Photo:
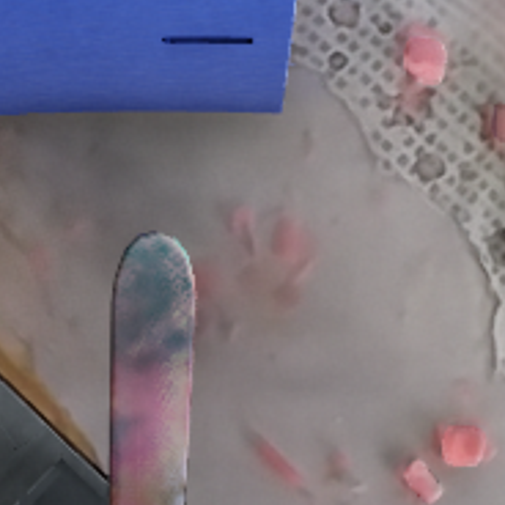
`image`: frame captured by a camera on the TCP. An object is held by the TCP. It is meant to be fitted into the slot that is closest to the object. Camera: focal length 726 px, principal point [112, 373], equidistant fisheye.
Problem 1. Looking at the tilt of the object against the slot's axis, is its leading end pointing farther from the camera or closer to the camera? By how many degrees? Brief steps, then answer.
Leading end at [155, 230]
30 mm back along its center line: [148, 440]
If it were straight, that would be at [148, 438]
The difference has a component of 2.1 px closer to the camera
At about 1.82 px/mm, that's 2.1 / 1.82 = 1.2 mm
Its rear end leans asin(1.2 / 30) = 2° that way, so its leading end points farther from the camera
Answer: 2 degrees farther
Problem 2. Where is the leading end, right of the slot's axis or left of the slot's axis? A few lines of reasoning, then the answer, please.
Leading end at [155, 230], slot at [207, 40]
Gap along the axis ≈ 27.5 mm
Pushed straight in, it lands at [160, 41]
Its miss has a component of 47.8 px left
Scale that way ≈ 7.09 px/mm
Offset = 47.8 / 7.09 = 6.7 mm
Answer: Left
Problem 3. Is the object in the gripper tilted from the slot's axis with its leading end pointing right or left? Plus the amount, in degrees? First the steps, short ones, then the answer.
Leading end at [155, 230]
30 mm back along its center line: [148, 440]
If it were straight, that would be at [148, 438]
The difference has a component of 0.3 px right
At about 6.88 px/mm, that's 0.3 / 6.88 = 0.0 mm
Its rear end leans asin(0.0 / 30) = 0° that way
Answer: 0 degrees
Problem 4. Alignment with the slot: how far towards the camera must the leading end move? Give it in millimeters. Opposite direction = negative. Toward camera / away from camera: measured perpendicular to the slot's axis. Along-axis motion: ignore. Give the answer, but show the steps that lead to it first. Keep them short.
Leading end at [155, 230], slot at [207, 40]
Gap along the axis ≈ 27.5 mm
Pushed straight in, it lands at [160, 41]
Its miss has a component of 2.6 px farther from the camera
Scale that way ≈ 1.93 px/mm
Offset = 2.6 / 1.93 = 1.3 mm
Answer: 1.3
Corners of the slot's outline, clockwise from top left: [160, 37], [253, 37], [253, 44], [164, 43]
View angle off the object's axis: 87 degrees
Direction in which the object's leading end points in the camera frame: [0.03, -0.99, -0.14]
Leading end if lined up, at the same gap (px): [204, 232]
